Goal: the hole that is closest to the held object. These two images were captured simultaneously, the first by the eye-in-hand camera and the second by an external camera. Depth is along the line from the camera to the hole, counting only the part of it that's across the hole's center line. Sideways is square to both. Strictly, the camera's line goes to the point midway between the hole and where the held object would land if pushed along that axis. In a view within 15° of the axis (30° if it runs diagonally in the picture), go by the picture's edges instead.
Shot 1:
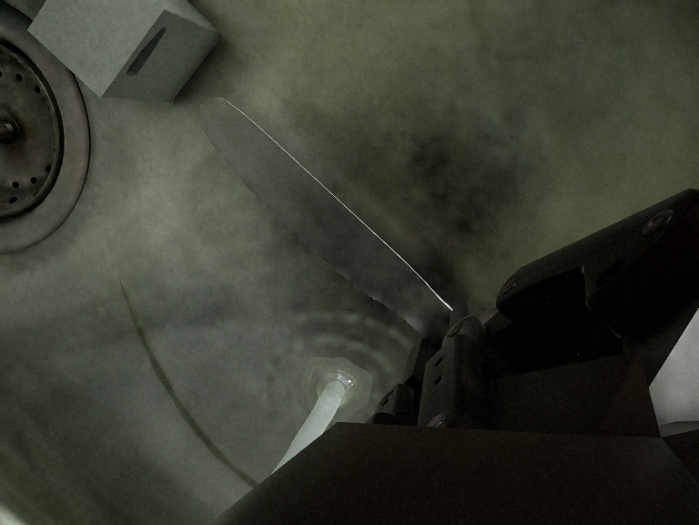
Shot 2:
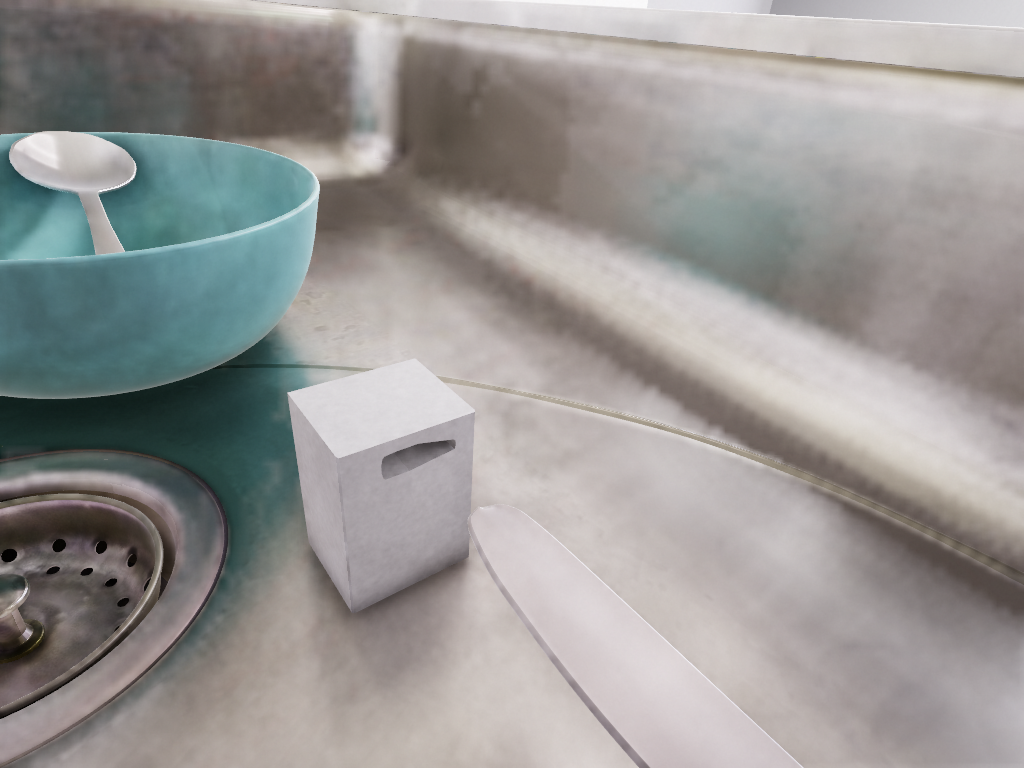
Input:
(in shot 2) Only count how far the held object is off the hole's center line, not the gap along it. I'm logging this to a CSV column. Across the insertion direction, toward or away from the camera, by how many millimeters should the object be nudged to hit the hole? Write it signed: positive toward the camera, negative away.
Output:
-2
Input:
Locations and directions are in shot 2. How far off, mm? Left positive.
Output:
-2 mm
